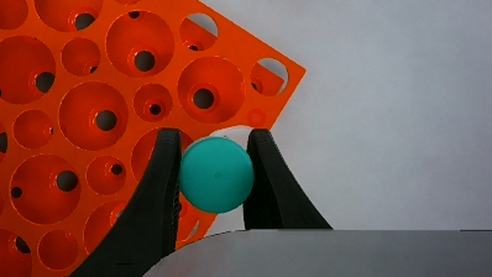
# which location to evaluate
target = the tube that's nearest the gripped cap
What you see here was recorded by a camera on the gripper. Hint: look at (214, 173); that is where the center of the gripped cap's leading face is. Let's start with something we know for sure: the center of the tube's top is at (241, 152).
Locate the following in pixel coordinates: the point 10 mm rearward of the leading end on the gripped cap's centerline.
(216, 175)

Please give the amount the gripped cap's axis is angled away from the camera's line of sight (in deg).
5 degrees

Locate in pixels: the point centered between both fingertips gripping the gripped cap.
(212, 149)

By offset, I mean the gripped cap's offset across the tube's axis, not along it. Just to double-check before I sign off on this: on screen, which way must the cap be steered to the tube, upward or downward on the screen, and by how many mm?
Upward, 5.7 mm

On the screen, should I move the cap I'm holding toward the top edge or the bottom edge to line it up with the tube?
top

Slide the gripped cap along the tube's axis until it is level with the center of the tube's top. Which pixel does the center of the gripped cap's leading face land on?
(209, 170)

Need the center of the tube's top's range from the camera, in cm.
17.3 cm

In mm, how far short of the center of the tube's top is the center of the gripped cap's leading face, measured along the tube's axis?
Unclear from nearly end-on: about 10 to 28 mm. A look from the side would settle it.

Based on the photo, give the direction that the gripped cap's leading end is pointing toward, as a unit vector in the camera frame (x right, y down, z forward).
[-0.04, 0.06, 1.00]
